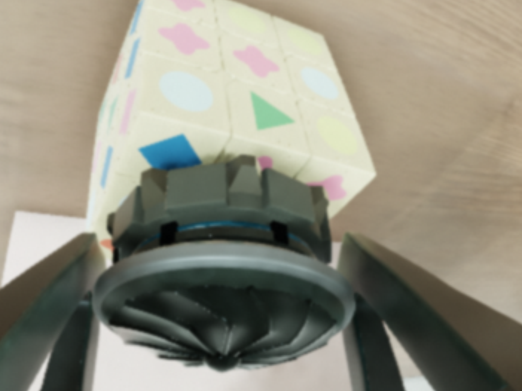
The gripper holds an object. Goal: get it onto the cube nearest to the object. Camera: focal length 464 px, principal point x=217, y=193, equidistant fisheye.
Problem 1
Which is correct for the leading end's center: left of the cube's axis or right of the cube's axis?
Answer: Right

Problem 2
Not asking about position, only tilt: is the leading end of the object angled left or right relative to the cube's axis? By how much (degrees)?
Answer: 4° right

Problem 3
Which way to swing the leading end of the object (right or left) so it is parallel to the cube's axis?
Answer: Left

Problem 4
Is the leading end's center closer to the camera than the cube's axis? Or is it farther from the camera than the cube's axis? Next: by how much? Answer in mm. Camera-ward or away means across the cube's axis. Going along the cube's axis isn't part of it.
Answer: 6.6 mm closer

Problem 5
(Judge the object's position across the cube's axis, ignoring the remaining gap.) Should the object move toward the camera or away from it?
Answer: away

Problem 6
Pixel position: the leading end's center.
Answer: x=221, y=226

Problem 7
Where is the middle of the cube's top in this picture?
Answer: x=218, y=220

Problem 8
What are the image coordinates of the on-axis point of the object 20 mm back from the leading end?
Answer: x=222, y=310

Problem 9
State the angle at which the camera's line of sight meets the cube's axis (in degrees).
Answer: 57

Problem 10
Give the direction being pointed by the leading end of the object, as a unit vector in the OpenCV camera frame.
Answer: [-0.01, -0.81, 0.59]

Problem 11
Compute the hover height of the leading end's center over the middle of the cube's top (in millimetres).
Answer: 5.8

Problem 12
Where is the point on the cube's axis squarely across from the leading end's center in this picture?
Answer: x=219, y=241

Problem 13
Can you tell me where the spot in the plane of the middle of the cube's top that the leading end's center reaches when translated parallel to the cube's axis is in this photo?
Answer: x=219, y=204
